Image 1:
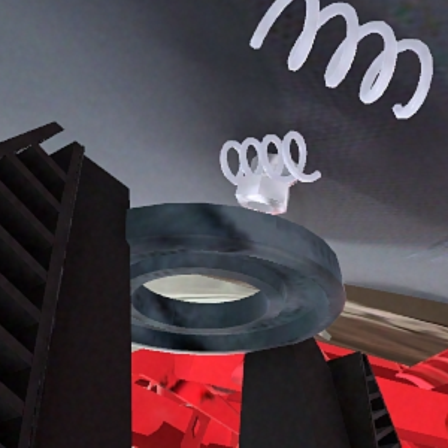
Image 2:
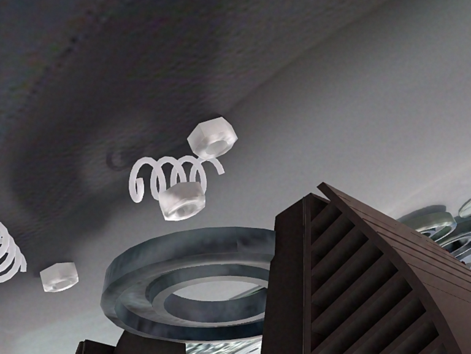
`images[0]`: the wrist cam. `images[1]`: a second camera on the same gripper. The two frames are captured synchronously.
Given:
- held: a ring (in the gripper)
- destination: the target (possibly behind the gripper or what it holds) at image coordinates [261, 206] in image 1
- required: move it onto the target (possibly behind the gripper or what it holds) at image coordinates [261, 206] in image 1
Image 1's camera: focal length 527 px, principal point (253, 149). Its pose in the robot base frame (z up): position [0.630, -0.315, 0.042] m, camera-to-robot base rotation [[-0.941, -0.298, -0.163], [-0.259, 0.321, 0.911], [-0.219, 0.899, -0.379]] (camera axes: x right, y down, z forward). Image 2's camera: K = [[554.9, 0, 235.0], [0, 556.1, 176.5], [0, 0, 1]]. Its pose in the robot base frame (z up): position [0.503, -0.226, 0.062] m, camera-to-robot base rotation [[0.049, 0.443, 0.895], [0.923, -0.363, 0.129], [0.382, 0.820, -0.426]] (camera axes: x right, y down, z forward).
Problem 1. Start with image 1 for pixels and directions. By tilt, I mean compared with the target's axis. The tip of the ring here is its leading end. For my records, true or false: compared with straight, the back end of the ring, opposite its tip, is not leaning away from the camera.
True
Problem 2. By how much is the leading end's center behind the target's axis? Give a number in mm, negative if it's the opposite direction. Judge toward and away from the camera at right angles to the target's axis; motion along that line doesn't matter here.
0
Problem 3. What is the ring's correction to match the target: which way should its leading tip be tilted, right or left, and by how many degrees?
Right, 10 degrees
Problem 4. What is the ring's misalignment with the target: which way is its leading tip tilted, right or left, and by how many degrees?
Left, 10 degrees
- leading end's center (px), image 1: (202, 276)
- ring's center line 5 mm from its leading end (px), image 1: (200, 304)
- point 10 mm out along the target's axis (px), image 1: (249, 260)
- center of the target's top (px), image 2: (186, 210)
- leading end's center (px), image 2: (218, 280)
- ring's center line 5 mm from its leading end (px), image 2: (219, 303)
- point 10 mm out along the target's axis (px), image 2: (203, 251)
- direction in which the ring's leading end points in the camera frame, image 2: [-0.06, -0.83, 0.55]
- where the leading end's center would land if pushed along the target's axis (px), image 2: (194, 221)
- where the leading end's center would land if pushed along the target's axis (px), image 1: (223, 197)
